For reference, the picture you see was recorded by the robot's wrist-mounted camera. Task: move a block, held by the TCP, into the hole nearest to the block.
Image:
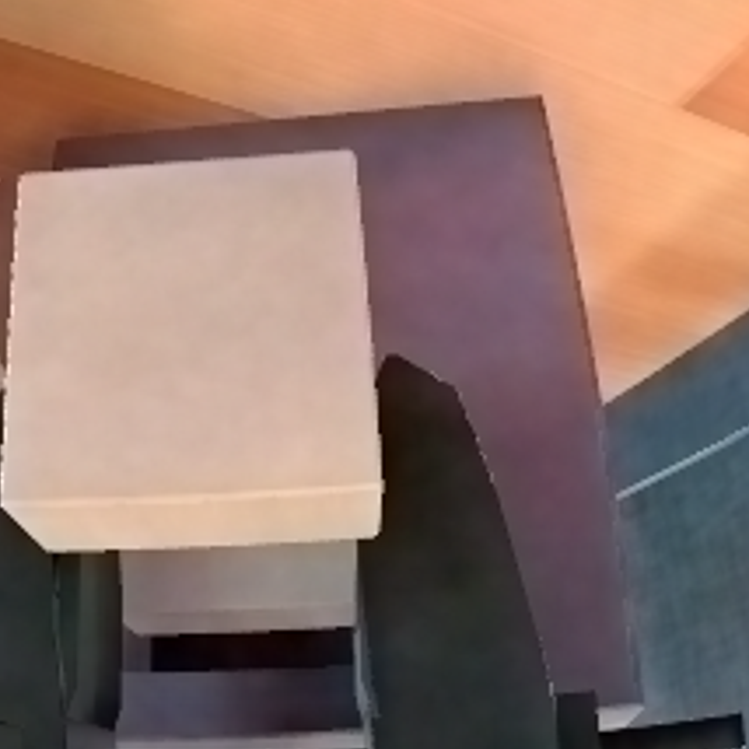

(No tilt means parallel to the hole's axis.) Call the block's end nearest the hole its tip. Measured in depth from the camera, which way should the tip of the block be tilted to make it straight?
Toward the camera
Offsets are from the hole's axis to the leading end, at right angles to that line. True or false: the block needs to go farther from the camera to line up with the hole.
False
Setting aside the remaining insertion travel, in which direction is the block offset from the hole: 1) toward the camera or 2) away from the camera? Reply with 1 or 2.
2
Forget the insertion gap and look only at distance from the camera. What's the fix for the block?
Move it toward the camera.
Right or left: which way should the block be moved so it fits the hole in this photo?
left
